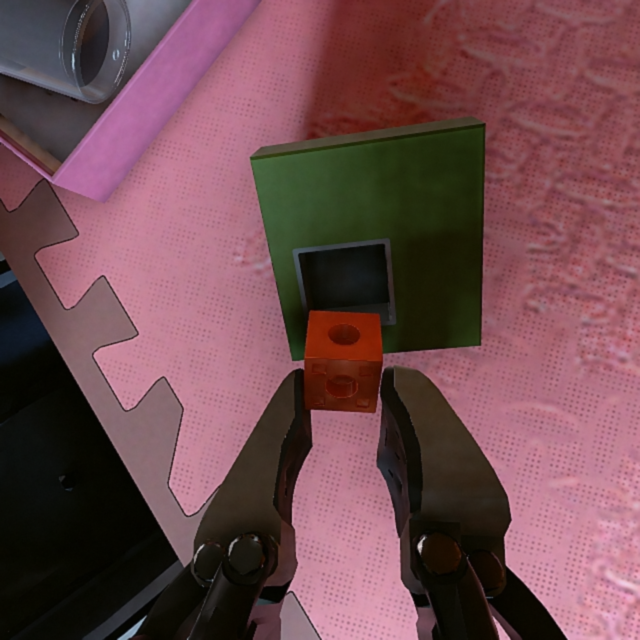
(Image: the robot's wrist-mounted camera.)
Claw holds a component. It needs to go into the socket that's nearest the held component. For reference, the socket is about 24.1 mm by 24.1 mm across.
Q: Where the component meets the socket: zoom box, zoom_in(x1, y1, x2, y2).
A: zoom_in(240, 220, 510, 490)
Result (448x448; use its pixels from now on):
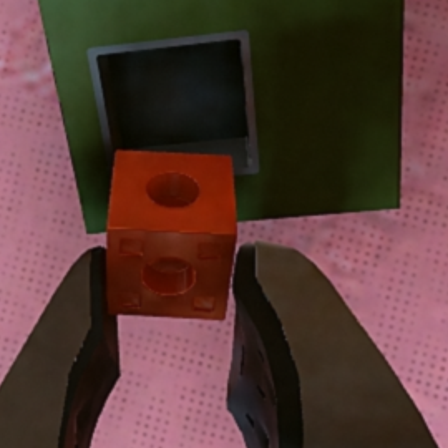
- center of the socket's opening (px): [175, 112]
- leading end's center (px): [170, 195]
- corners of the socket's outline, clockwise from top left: [95, 55], [240, 38], [251, 167], [117, 179]
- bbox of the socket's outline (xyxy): [95, 38, 251, 179]
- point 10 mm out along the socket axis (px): [174, 139]
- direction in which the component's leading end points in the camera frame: [0.05, -0.62, 0.78]
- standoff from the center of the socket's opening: 4 mm
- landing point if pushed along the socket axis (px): [171, 185]
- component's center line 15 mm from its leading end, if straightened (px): [167, 244]

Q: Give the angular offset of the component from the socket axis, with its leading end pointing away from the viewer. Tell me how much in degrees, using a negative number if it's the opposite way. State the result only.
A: -9

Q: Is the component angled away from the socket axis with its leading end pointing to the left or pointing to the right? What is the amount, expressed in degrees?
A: left, 1 degree

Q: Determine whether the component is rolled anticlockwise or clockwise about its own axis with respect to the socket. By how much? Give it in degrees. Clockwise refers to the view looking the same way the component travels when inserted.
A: clockwise, 10 degrees

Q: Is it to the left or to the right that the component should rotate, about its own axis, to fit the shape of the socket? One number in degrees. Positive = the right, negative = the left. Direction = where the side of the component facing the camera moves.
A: -10

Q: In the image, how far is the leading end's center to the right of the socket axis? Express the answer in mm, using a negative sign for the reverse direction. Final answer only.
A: 0

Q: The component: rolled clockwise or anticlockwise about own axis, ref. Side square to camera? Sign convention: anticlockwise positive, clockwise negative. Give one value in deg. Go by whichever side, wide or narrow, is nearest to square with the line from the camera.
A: -2

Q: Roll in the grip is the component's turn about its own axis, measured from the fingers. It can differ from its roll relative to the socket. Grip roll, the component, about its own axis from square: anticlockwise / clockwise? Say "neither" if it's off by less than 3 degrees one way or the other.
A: clockwise

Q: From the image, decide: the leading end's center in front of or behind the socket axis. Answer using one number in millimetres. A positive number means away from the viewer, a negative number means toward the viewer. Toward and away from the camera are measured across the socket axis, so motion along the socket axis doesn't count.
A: 15
